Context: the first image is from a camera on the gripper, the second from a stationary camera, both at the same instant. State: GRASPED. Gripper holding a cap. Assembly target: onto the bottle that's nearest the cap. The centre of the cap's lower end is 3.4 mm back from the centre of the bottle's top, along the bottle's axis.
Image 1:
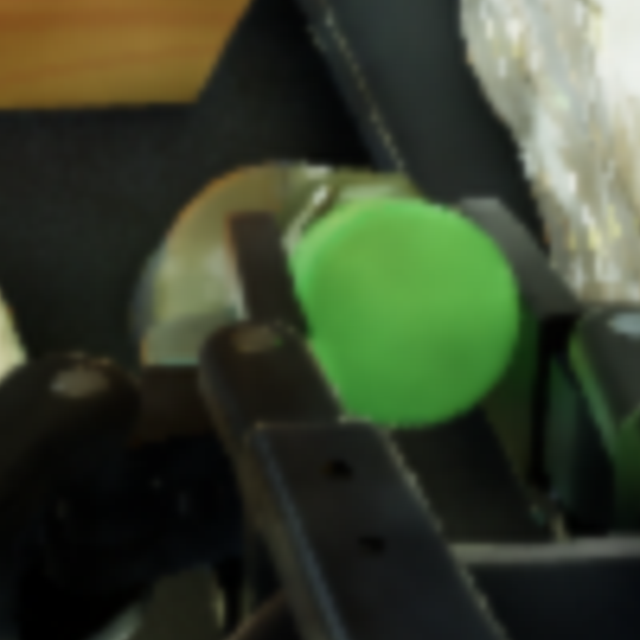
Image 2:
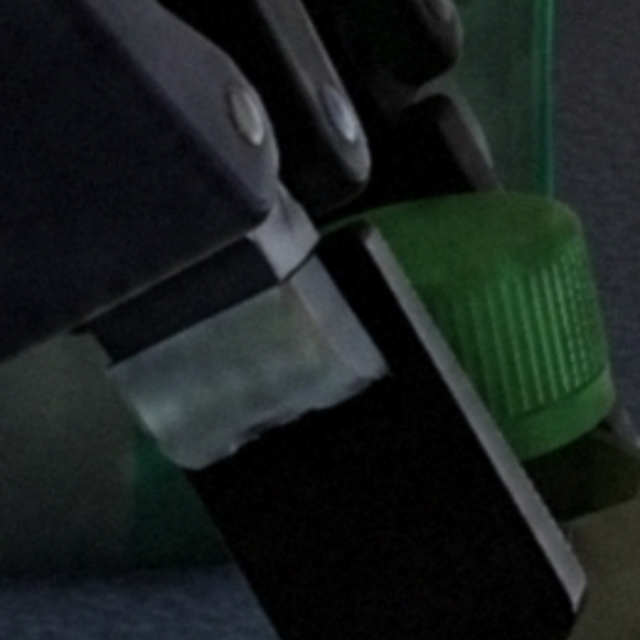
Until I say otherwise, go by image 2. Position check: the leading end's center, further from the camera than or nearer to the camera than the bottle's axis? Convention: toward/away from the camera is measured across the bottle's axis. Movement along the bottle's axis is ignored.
further
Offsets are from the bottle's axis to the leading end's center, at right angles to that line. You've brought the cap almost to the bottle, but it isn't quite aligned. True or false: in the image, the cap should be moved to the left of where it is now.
False
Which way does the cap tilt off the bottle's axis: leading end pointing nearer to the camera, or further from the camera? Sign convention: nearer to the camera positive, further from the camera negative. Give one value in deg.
6
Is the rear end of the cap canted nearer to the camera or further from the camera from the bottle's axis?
further
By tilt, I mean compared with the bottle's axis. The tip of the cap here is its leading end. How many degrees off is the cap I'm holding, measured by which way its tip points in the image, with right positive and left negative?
10°
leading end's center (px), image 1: (383, 299)
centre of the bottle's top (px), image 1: (378, 250)
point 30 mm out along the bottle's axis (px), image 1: (450, 219)
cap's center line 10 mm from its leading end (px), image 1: (400, 310)
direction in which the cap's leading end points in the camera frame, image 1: [-0.02, -0.04, 1.00]
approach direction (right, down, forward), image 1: [-0.09, 0.16, 0.98]
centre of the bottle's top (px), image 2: (535, 475)
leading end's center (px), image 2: (453, 426)
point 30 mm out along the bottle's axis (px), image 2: (533, 122)
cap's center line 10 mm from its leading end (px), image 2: (430, 308)
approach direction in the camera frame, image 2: [0.02, 0.90, 0.43]
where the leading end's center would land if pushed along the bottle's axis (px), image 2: (454, 466)
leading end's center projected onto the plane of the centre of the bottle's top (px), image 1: (376, 301)
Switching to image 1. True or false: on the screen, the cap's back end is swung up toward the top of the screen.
False
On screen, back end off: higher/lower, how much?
Lower, 9°
